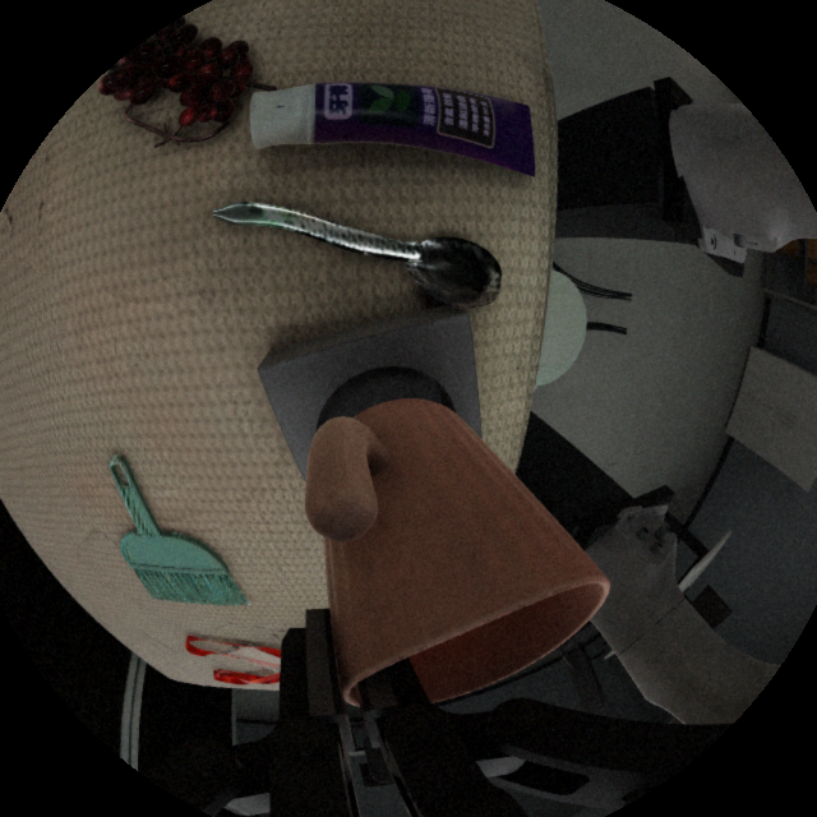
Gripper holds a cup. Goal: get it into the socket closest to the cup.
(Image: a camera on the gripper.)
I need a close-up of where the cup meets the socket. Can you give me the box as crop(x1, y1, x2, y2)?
crop(150, 180, 650, 680)
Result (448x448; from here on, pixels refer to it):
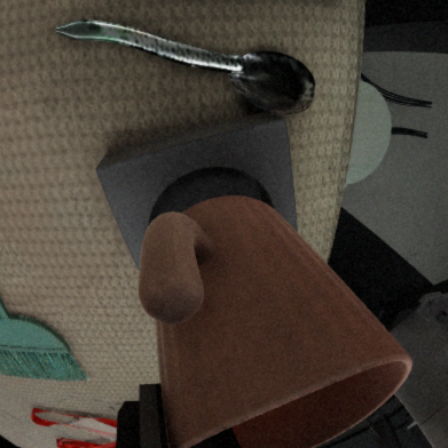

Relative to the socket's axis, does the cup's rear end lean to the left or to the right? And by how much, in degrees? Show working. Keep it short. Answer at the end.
Leading end at (224, 258)
50 mm back along its center line: (254, 329)
If it were straight, that would be at (252, 330)
The difference has a component of 2.6 px to the right
At about 2.52 px/mm, that's 2.6 / 2.52 = 1.0 mm
Its rear end leans asin(1.0 / 50) = 1° that way, so its leading end points to the left
So: right, 1°

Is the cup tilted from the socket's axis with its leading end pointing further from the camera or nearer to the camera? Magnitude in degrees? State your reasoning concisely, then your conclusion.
If it were straight, the cup would be seen about 38° from end-on
It's seen about 39° from end-on
Its rear end leans 39 - 38 = 1° further from the camera, so its leading end points nearer to the camera
So: nearer, 1°

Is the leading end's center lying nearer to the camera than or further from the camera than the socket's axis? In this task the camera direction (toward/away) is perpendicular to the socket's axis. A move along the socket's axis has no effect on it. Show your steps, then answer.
Leading end at (224, 258), socket at (214, 229)
Gap along the axis ≈ 23.8 mm
Pushed straight in, it lands at (216, 235)
Its miss has a component of 6.6 px further from the camera
Scale that way ≈ 1.41 px/mm
Offset = 6.6 / 1.41 = 4.7 mm
So: further

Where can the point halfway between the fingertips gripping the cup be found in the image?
(170, 415)

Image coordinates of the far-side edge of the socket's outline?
(231, 274)

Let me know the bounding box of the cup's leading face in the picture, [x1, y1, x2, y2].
[154, 194, 288, 307]

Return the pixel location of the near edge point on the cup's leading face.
(202, 199)

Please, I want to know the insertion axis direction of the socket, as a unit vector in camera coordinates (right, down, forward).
[-0.24, -0.42, 0.88]
